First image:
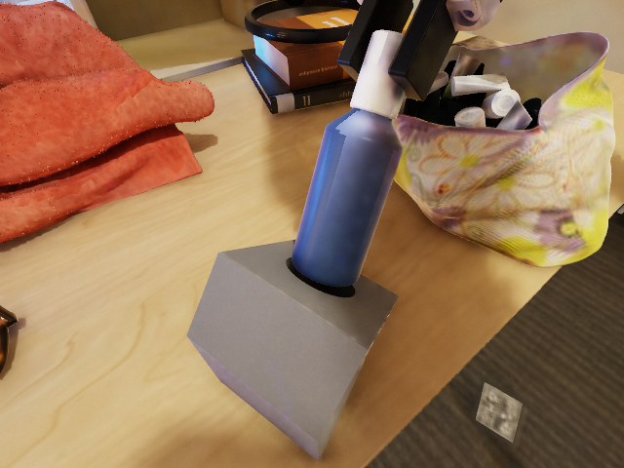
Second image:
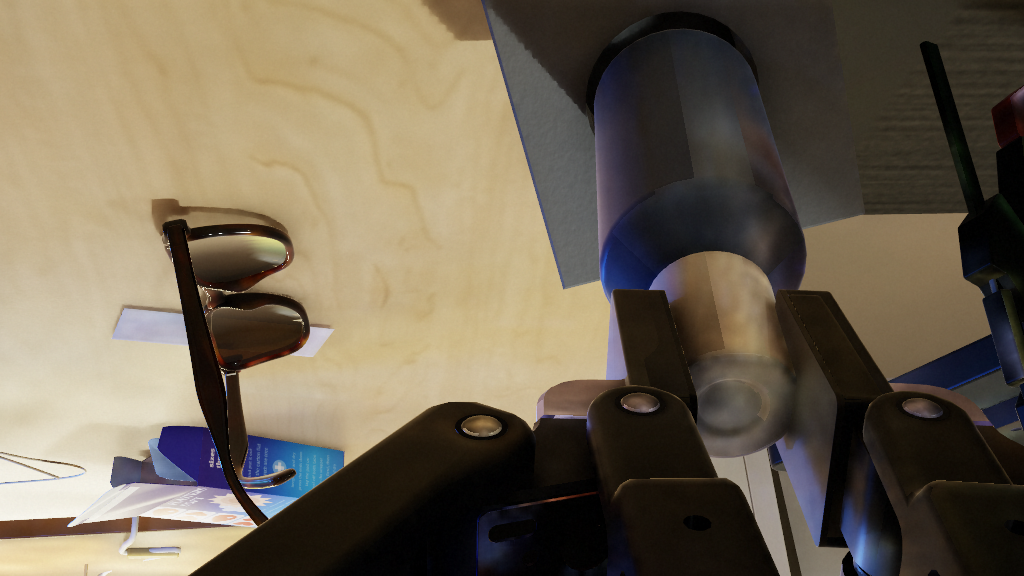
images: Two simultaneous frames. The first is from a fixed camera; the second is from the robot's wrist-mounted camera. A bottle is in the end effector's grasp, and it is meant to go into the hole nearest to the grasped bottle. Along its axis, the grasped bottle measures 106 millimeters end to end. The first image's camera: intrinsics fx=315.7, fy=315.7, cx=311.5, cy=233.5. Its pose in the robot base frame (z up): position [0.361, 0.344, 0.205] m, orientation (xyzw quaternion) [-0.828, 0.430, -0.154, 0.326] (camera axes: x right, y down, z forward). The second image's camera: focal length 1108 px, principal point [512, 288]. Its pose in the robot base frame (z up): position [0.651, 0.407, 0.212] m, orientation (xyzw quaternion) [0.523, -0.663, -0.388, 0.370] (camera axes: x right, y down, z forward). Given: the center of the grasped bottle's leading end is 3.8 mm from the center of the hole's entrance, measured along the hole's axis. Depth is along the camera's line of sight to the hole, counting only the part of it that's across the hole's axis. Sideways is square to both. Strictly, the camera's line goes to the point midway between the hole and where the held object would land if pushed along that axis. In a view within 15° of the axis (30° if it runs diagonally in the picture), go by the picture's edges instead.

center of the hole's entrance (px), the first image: [320, 275]
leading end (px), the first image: [324, 269]
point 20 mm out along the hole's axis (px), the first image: [337, 241]
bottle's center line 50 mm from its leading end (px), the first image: [355, 175]
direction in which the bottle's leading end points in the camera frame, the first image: [-0.27, 0.90, 0.35]
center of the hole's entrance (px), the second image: [672, 97]
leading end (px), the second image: [674, 100]
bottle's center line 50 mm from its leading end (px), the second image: [698, 214]
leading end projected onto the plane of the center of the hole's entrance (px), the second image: [672, 95]
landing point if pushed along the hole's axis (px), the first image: [321, 275]

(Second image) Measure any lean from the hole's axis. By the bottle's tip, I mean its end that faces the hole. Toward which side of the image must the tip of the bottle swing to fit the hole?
Left

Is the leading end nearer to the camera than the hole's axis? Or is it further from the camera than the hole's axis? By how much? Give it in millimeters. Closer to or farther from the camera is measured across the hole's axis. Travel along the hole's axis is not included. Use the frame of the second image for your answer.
nearer, 0.3 mm

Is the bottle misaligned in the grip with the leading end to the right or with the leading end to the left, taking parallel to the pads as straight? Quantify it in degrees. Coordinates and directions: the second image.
right, 0.4°

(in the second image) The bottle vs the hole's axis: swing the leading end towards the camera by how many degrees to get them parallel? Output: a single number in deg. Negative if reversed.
-8.3
